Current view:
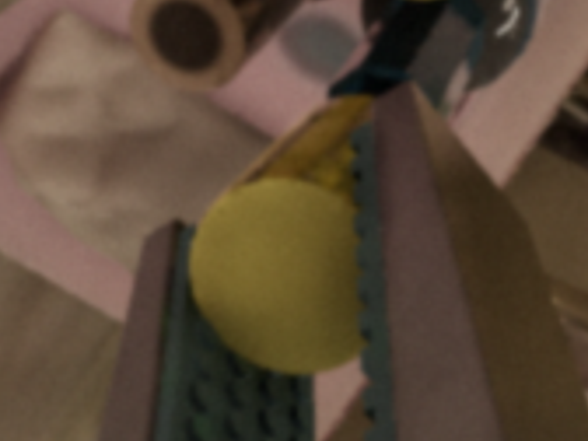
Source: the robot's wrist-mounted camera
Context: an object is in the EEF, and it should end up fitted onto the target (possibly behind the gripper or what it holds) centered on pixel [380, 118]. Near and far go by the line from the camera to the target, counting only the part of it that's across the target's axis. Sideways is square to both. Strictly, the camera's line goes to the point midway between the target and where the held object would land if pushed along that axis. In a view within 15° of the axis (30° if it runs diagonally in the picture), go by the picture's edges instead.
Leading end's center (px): (360, 178)
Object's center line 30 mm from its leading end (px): (300, 262)
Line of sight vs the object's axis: 20°
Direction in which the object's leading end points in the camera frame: [0.28, -0.33, 0.90]
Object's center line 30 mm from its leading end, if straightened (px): (277, 320)
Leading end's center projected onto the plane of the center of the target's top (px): (397, 115)
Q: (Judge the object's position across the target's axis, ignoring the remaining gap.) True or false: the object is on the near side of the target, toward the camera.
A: True
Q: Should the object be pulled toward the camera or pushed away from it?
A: pushed
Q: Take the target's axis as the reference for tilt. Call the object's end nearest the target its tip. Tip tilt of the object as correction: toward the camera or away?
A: As correction, the tip should be tilted 14° toward the camera.
